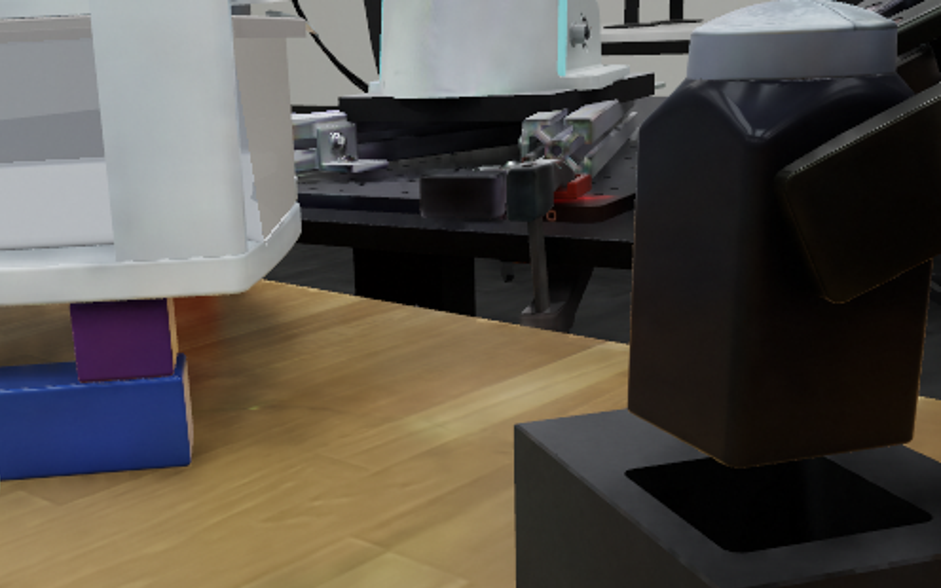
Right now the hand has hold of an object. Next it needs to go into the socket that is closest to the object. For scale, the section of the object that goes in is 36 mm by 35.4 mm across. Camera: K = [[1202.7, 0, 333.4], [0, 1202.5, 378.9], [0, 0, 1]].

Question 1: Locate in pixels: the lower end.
x=762, y=425
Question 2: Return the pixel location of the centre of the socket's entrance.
x=769, y=493
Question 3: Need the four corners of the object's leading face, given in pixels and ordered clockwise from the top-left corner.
x=620, y=410, x=786, y=388, x=921, y=443, x=733, y=471
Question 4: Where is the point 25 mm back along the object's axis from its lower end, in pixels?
x=771, y=285
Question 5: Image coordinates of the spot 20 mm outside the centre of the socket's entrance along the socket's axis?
x=775, y=386
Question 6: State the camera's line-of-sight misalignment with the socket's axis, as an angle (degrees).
68
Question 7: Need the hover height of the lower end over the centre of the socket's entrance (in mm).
12.7
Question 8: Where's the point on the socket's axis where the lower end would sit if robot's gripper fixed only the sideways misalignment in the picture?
x=772, y=426
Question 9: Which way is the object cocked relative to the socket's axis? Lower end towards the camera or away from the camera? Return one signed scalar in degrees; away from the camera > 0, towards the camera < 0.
-1
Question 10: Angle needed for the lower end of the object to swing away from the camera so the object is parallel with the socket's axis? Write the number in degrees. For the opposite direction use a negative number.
1
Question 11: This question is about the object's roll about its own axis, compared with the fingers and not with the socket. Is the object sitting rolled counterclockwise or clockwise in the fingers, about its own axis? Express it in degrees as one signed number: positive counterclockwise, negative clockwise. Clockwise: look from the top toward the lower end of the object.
13
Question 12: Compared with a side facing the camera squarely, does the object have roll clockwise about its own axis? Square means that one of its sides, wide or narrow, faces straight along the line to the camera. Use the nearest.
No
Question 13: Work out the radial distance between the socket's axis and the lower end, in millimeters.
1.7
